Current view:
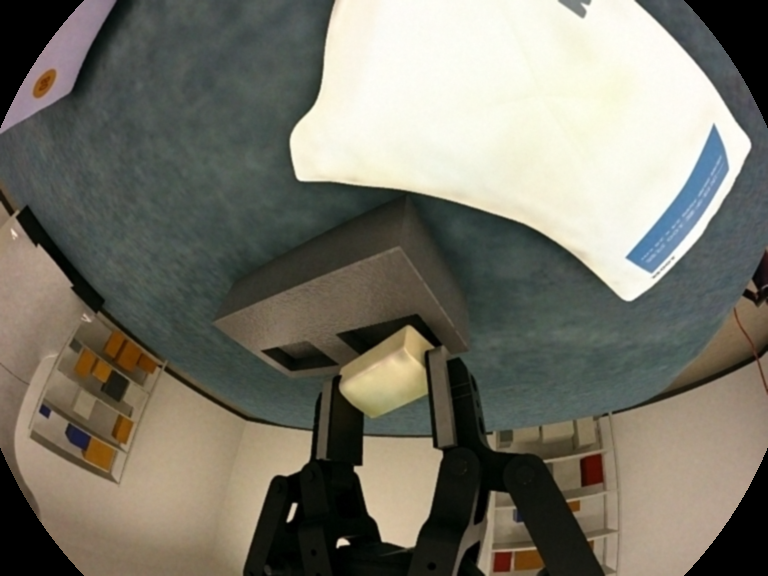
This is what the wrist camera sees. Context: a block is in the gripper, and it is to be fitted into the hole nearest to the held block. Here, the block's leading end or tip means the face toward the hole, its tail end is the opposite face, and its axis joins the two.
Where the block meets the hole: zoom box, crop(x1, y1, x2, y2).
crop(280, 260, 470, 450)
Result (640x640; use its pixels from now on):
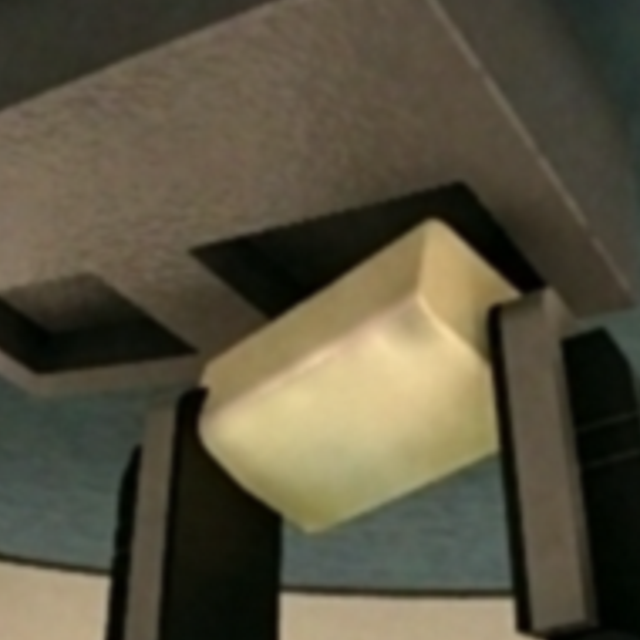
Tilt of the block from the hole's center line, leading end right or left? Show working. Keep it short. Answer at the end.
Leading end at [378, 345]
10 mm back along its center line: [367, 401]
If it were straight, that would be at [369, 415]
The difference has a component of 3.4 px left
At about 8.07 px/mm, that's 3.4 / 8.07 = 0.4 mm
Its tail end leans asin(0.4 / 10) = 2° that way, so its leading end points right
Answer: Right
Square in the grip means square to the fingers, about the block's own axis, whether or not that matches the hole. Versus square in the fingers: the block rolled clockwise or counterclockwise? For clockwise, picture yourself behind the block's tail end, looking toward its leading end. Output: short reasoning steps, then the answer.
Across its leading end, its midline runs from [311, 290] to [439, 395]
Square in the fingers, that would run from [332, 280] to [419, 403]
So it's rolled about 16° counterclockwise
Answer: Counterclockwise
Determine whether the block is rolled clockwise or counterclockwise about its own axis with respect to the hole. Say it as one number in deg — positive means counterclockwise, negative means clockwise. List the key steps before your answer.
Across its leading end, its midline runs from [311, 290] to [439, 395]
Matched to the hole, that would run from [332, 280] to [419, 403]
So it's rolled about 16° counterclockwise
Answer: 16
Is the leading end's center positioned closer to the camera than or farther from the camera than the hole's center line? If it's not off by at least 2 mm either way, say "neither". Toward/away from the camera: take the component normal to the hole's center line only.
neither
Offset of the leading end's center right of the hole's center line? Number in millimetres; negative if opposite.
2.8
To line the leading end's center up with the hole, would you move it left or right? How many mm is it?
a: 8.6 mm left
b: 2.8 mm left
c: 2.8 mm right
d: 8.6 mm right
b
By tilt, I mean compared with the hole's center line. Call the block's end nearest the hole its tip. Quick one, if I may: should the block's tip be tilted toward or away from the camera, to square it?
Toward
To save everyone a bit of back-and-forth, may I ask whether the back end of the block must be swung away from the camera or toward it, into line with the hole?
Away
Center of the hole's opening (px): [366, 272]
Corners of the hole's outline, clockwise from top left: [184, 249], [464, 180], [552, 291], [294, 339]
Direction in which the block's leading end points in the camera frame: [0.15, -0.50, 0.85]
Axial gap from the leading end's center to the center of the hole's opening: 11.3 mm
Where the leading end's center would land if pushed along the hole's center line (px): [387, 272]
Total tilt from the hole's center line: 18°
